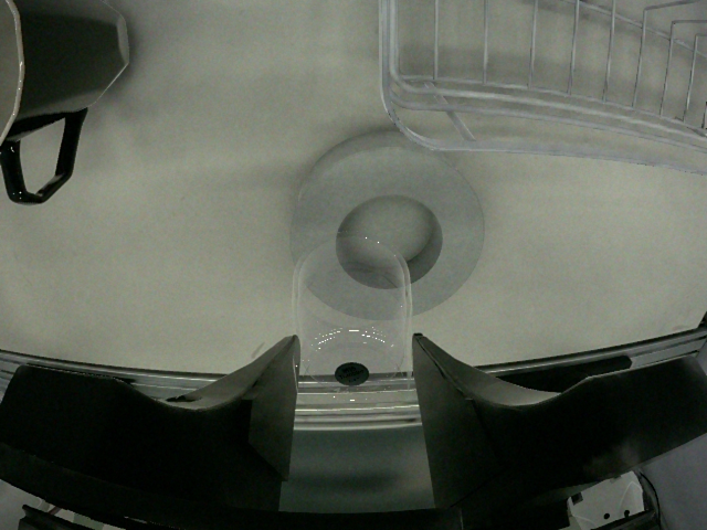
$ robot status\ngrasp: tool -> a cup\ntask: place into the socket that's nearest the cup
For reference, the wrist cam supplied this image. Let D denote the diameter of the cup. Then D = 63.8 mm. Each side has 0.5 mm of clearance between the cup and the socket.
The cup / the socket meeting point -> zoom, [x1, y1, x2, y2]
[180, 80, 540, 440]
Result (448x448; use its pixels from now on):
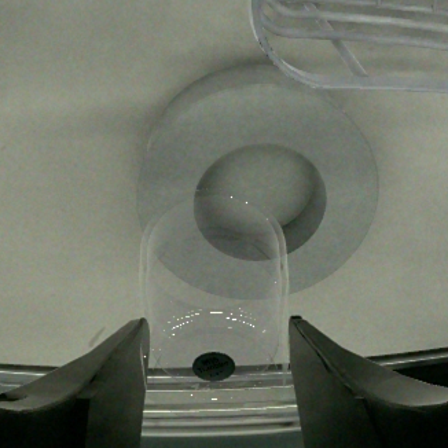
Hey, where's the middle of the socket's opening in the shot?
(260, 206)
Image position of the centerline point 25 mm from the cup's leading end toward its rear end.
(213, 289)
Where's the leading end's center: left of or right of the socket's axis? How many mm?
left, 24 mm
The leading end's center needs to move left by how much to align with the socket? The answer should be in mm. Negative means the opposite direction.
-24
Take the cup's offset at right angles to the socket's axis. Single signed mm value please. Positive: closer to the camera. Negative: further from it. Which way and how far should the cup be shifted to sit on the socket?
5
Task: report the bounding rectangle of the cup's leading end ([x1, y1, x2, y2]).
[140, 188, 285, 312]
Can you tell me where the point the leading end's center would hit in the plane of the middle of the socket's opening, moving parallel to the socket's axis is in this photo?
(212, 222)
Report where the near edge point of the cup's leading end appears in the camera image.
(202, 189)
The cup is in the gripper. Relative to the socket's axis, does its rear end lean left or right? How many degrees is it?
0 deg
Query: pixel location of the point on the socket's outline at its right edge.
(326, 198)
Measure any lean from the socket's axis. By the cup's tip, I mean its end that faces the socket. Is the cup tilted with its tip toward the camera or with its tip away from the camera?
It's tilted 4° with its tip away from the camera.
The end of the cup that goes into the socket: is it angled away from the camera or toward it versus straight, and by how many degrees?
Away from the camera, 4°
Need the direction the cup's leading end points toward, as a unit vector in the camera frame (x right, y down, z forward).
[-0.01, -0.48, 0.88]
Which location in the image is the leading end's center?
(213, 256)
